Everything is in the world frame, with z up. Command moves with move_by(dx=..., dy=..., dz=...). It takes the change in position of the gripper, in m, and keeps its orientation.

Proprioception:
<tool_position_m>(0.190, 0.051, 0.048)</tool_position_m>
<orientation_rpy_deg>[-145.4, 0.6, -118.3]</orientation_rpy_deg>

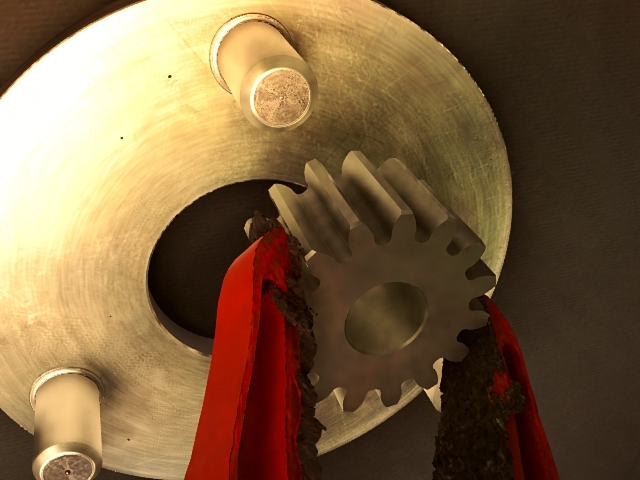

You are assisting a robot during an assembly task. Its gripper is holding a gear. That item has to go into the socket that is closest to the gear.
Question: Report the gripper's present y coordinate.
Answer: 0.051
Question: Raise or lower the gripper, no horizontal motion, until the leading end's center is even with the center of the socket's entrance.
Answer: move_by(dx=0.000, dy=0.000, dz=-0.026)
